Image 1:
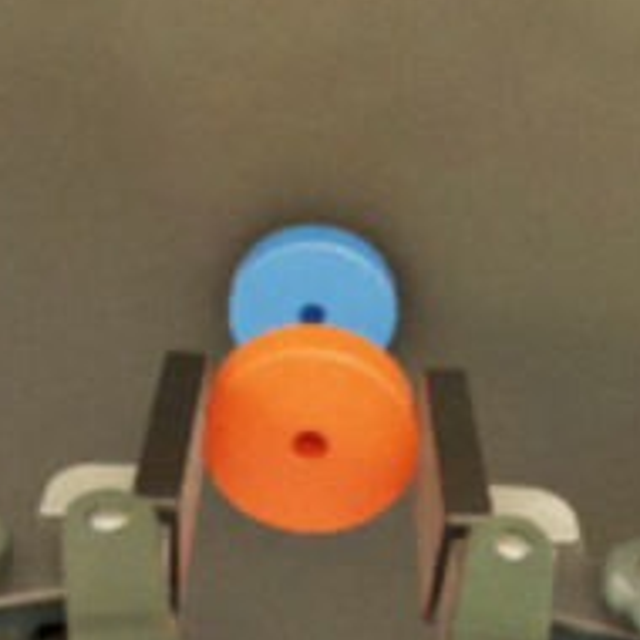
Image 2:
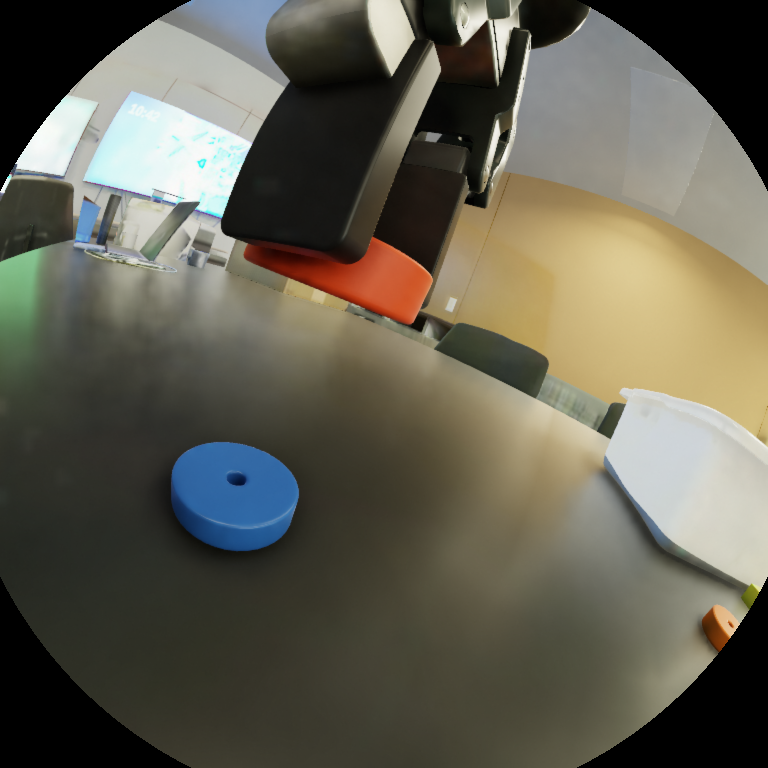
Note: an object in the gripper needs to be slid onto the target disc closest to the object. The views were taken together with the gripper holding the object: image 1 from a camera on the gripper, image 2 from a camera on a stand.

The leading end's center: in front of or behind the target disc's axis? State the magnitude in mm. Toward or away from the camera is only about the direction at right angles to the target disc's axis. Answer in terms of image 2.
In front, 5.4 mm
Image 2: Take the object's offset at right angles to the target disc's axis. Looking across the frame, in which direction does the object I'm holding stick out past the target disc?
To the right.
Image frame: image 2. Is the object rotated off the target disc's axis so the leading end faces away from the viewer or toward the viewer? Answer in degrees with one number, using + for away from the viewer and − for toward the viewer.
1.1
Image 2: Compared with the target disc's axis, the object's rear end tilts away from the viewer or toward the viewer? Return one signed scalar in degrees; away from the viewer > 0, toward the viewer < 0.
-1.1
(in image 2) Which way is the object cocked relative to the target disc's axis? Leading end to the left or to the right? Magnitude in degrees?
Left, 1.2°
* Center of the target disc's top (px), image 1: (312, 317)
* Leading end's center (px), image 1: (310, 414)
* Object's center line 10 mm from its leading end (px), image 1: (310, 447)
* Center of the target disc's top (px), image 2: (236, 477)
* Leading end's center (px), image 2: (327, 291)
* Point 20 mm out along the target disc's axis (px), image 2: (249, 411)
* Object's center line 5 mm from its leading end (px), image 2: (337, 268)
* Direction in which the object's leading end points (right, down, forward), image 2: [-0.39, 0.89, 0.23]
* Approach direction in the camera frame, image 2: [-0.37, 0.90, 0.22]
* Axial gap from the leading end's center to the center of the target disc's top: 51.1 mm
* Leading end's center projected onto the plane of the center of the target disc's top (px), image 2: (264, 497)
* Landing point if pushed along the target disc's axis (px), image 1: (313, 275)
